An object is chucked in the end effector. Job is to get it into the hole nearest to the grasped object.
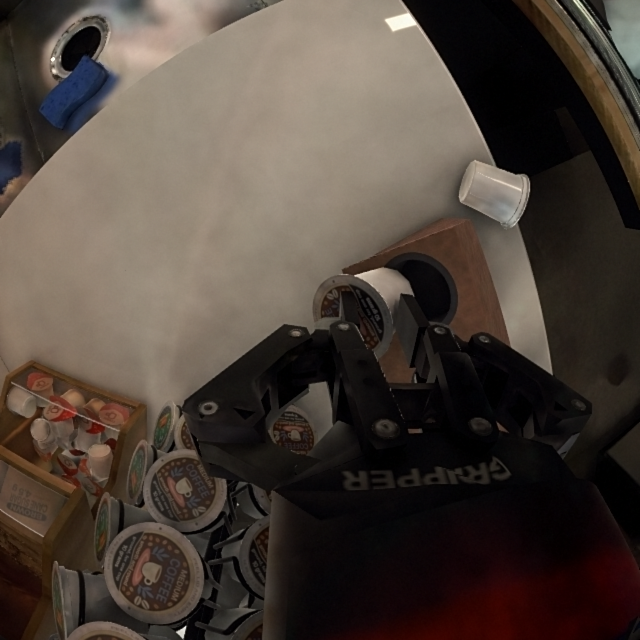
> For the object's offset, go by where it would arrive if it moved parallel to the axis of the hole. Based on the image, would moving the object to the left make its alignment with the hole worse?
Yes

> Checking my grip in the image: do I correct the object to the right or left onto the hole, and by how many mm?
Right, 18 mm
